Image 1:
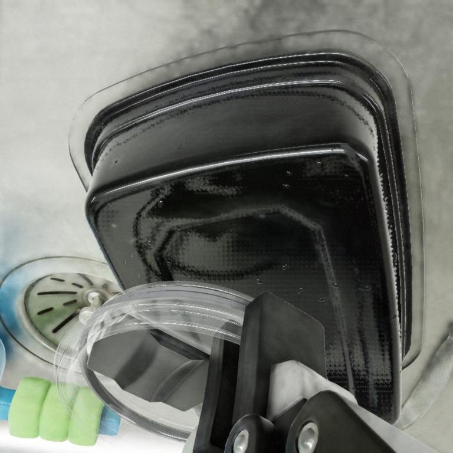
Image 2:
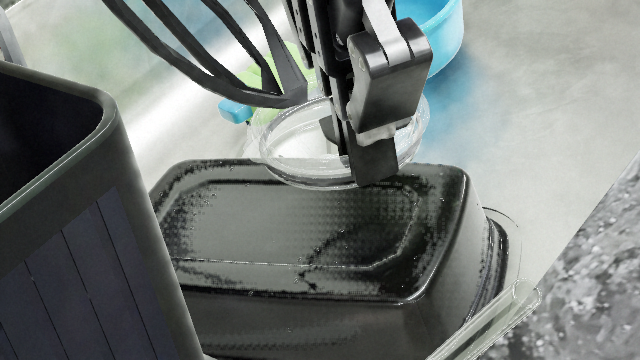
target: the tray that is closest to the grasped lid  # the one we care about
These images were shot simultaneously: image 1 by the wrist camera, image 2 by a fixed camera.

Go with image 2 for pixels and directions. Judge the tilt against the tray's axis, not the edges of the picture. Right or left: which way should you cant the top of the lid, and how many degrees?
Left, 3.7 degrees
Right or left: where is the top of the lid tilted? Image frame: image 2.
right
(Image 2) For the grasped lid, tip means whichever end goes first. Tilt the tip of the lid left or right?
Right
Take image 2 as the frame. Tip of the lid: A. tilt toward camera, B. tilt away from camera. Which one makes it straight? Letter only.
B
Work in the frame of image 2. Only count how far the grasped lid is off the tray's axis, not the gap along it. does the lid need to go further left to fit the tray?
yes
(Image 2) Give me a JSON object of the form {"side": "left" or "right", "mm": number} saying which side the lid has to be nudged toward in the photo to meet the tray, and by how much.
{"side": "left", "mm": 39.1}
